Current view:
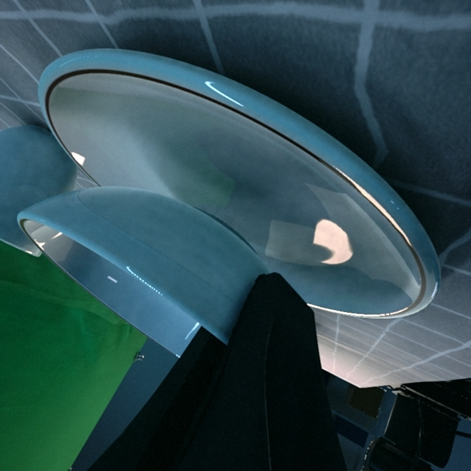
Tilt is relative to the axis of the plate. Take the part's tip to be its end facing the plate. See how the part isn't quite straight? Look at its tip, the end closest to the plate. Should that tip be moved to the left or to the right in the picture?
Left

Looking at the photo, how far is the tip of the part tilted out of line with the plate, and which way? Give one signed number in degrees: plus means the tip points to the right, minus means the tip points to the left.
7°

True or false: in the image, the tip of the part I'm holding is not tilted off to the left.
True

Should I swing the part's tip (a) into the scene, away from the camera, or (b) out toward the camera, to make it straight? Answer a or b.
b

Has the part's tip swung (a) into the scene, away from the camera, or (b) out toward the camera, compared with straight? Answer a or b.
a
